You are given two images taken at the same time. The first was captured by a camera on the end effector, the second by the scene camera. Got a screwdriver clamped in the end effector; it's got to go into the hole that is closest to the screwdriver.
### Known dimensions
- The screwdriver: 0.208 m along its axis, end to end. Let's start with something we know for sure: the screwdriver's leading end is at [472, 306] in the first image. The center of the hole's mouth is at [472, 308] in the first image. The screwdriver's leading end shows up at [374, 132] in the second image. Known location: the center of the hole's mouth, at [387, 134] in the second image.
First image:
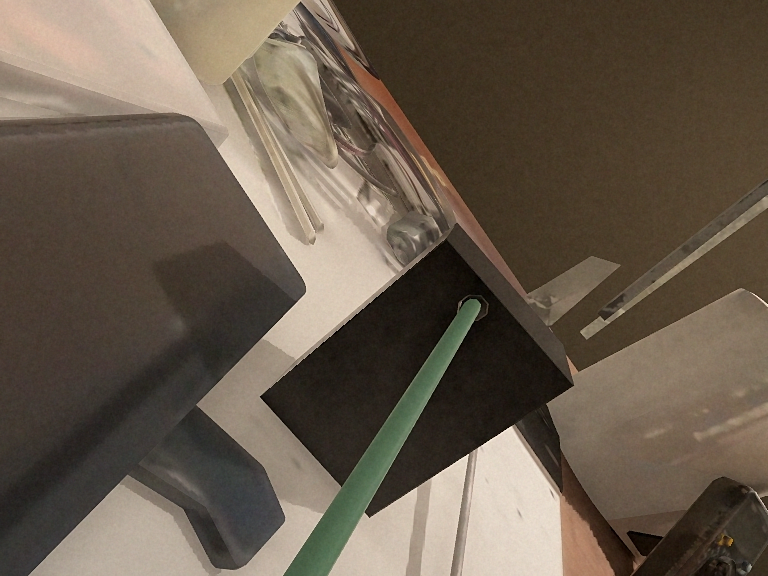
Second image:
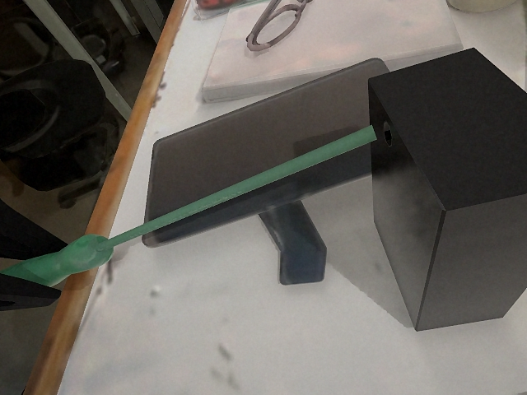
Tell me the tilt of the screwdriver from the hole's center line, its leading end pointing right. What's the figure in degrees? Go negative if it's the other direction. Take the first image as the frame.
8
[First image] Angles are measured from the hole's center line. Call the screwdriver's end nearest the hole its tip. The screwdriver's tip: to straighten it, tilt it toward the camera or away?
Away, by 9°.
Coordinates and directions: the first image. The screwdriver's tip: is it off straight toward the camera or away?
Toward, by 9°.
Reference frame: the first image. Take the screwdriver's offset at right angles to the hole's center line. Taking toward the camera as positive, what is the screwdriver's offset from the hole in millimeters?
1.7 mm
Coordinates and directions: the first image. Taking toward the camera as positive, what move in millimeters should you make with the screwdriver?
-1.7 mm
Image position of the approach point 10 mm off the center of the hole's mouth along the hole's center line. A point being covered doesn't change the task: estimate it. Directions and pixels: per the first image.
[470, 318]
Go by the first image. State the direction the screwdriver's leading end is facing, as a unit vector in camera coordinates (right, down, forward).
[0.39, -0.36, 0.85]
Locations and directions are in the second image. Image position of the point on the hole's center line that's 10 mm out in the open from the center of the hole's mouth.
[355, 142]
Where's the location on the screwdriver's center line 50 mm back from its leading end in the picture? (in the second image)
[240, 188]
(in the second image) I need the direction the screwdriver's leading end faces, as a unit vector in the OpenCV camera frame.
[0.88, -0.35, -0.33]
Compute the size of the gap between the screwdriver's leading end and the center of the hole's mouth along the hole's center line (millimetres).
3.6 mm
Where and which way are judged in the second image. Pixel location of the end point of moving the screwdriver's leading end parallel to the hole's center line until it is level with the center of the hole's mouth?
[386, 129]
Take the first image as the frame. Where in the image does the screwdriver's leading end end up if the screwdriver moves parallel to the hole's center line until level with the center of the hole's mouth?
[473, 302]
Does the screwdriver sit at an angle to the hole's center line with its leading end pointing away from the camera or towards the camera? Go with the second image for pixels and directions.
towards
